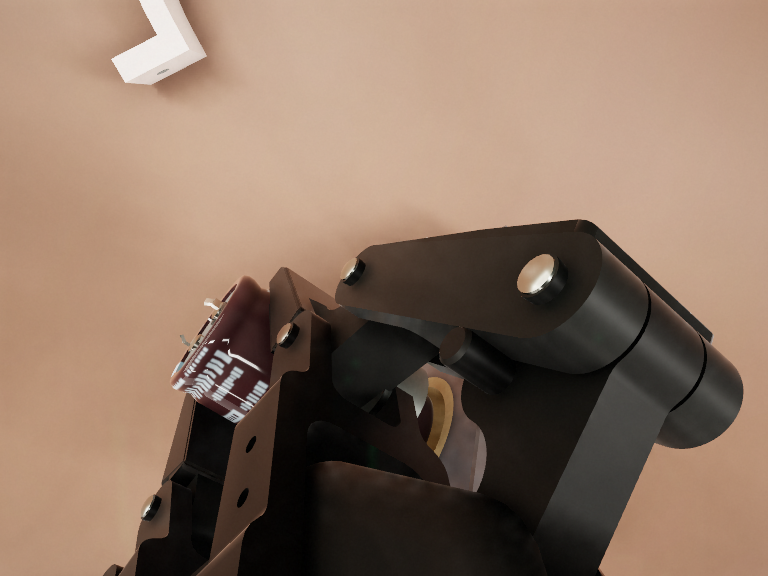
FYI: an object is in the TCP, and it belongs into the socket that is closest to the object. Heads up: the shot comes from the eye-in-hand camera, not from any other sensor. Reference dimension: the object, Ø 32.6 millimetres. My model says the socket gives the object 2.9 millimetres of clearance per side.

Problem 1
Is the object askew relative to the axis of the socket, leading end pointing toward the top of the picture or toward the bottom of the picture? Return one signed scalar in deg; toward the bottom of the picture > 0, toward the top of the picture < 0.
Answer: -1

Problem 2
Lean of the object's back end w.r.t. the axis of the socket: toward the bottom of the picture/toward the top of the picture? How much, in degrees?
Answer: Down, 1°

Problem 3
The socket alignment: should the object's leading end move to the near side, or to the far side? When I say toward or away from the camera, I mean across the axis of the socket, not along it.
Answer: Far side

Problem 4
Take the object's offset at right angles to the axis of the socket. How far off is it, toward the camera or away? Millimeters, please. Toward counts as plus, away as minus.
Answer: +3.3 mm

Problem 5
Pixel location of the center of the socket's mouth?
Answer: (399, 445)

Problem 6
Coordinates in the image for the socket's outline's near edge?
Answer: (427, 464)

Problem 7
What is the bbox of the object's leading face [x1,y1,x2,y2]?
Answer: [361, 393, 435, 501]

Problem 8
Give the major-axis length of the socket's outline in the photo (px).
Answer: 140 px

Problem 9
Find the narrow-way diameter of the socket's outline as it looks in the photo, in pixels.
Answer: 60 px

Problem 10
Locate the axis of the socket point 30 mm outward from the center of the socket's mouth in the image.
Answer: (313, 390)

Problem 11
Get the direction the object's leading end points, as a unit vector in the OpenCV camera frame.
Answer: [0.78, 0.56, 0.28]

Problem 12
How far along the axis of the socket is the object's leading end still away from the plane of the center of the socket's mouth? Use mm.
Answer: 2.3 mm

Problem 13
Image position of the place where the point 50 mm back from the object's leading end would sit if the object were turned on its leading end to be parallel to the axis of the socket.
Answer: (245, 346)

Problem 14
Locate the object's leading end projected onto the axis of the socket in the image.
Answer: (393, 441)

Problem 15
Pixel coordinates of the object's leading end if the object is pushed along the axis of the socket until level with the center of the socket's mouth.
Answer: (403, 448)
